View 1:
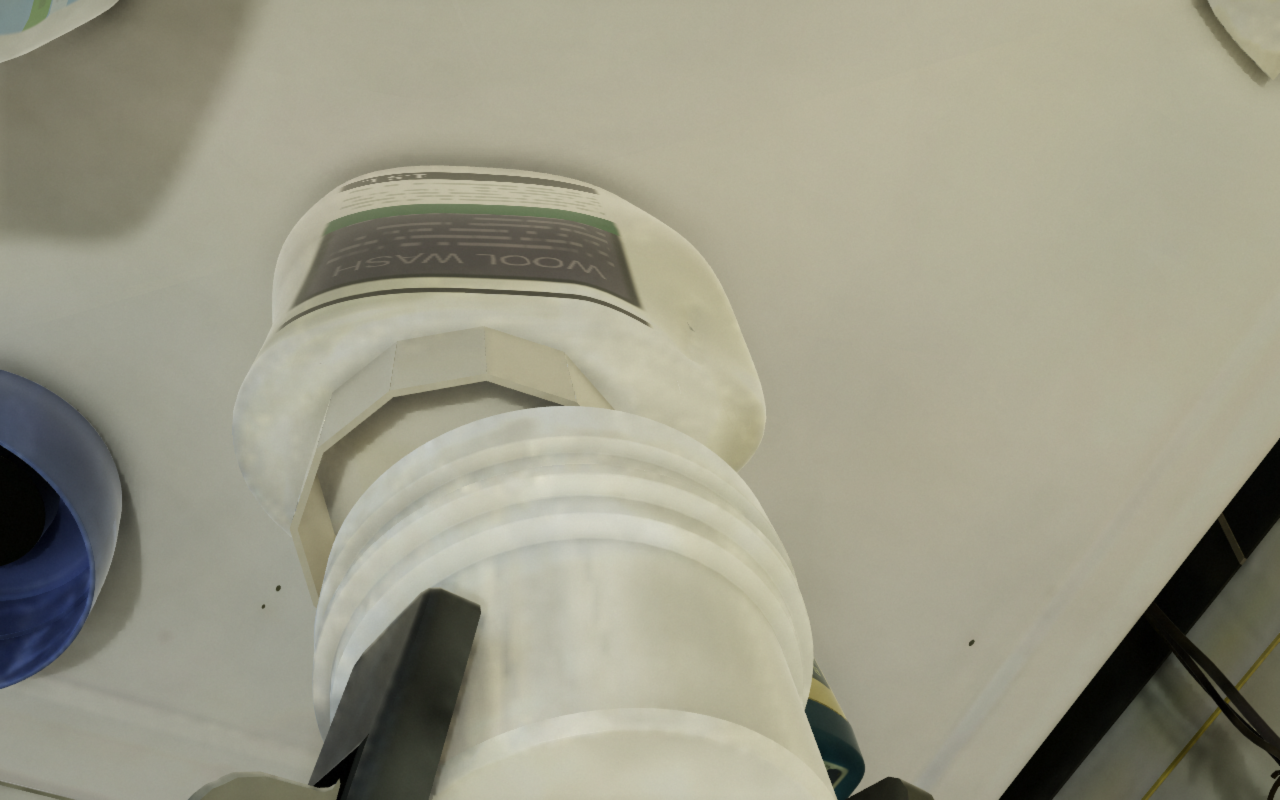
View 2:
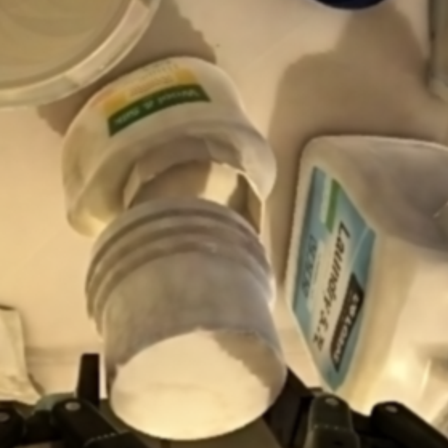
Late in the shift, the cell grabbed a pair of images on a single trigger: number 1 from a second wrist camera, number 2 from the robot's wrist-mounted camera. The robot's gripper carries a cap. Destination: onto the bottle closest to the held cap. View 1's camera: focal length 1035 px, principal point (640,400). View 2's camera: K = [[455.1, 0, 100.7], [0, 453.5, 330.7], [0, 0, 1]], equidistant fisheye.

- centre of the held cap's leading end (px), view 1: (559,602)
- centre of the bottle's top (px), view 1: (473,535)
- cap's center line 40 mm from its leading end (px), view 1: (582,778)
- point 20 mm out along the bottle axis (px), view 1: (474,596)
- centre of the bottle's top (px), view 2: (196,224)
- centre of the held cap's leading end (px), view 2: (177,273)
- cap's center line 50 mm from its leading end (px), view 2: (193,362)
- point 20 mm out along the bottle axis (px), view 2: (203,248)
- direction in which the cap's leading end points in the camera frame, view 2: [0.01, -0.70, 0.72]
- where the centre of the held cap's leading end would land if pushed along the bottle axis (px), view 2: (170,239)
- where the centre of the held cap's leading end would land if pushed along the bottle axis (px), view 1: (548,522)
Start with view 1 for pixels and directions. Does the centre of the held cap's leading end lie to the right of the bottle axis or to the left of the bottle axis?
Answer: right
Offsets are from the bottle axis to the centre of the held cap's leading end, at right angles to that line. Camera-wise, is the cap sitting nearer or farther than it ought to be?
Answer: nearer
